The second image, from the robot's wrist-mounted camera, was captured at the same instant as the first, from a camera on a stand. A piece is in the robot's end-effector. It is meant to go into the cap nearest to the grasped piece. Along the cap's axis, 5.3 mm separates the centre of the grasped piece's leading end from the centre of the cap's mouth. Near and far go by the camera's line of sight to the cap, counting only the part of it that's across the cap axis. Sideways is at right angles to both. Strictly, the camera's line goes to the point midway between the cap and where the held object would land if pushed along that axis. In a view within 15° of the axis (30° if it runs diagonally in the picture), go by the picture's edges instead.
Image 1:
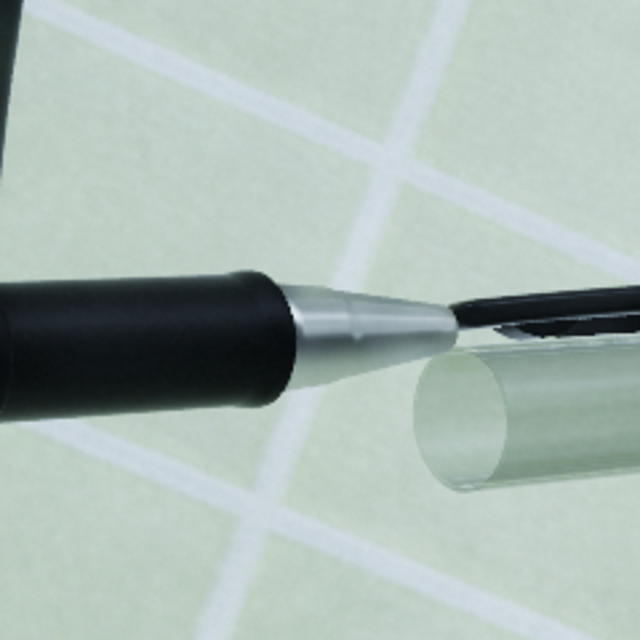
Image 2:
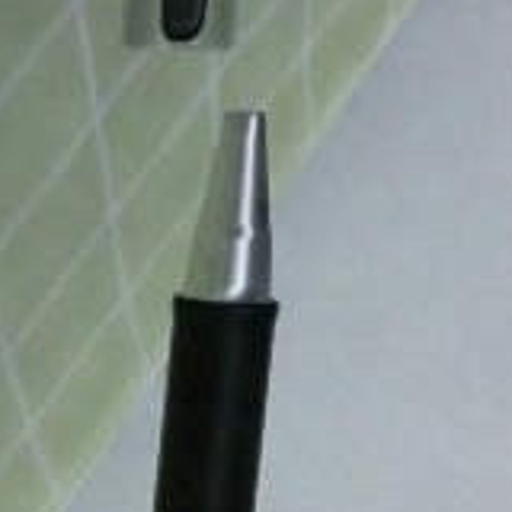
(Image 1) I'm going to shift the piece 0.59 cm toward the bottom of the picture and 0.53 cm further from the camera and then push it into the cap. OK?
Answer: Yes. It's already straight, so go ahead.
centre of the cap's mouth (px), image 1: (459, 419)
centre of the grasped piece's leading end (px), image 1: (444, 329)
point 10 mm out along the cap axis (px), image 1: (343, 429)
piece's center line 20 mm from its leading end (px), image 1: (195, 341)
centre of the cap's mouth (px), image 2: (176, 48)
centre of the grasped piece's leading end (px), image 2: (245, 111)
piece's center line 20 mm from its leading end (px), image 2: (219, 351)
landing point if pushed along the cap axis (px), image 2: (251, 45)
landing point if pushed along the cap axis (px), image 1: (506, 325)
